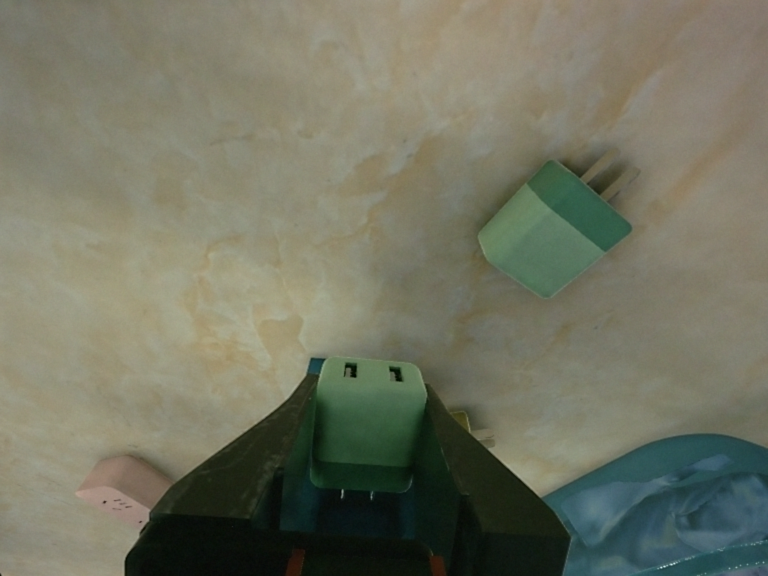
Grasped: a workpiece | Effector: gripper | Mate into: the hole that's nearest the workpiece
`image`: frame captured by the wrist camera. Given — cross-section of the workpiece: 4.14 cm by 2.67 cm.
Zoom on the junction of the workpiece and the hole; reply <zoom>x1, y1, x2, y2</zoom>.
<zoom>190, 266, 500, 576</zoom>
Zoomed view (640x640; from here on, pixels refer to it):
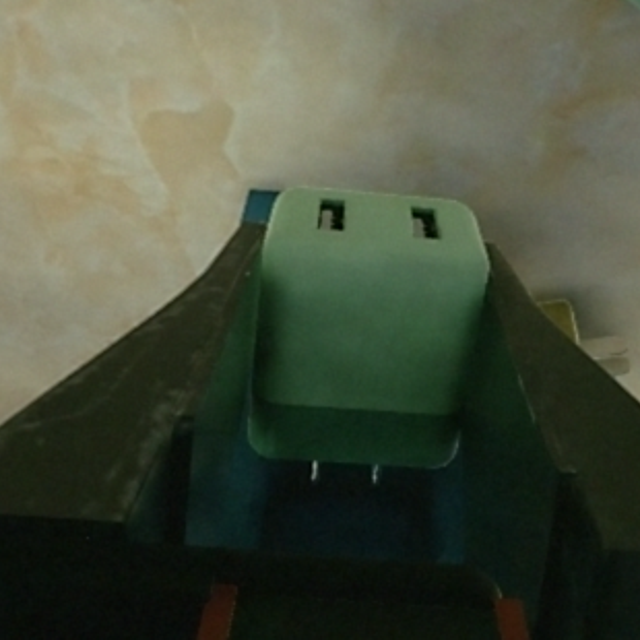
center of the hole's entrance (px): x=351, y=486

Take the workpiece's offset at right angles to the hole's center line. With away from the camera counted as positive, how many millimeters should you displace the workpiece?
1.8 mm

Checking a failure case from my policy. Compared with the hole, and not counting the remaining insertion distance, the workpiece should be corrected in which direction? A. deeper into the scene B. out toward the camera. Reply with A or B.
A
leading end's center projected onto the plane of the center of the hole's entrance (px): x=343, y=494
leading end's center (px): x=345, y=480

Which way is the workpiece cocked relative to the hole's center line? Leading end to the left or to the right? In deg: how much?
1 deg left

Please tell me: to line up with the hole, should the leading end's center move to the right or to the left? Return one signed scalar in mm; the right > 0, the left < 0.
1.5

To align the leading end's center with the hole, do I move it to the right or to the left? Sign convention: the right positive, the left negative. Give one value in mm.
1.5
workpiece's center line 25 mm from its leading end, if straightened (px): x=351, y=421
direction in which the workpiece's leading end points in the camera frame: [-0.12, 0.96, 0.24]
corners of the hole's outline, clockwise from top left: x=266, y=415, x=445, y=429, x=448, y=567, x=241, y=551

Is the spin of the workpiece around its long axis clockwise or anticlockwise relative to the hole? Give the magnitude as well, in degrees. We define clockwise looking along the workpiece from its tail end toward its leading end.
2 deg anticlockwise

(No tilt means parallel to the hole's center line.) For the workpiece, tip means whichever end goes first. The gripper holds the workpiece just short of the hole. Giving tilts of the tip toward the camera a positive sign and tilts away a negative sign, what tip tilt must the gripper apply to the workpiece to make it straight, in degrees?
-21°

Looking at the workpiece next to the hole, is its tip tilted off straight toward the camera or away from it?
Its tip is tilted off toward the camera.
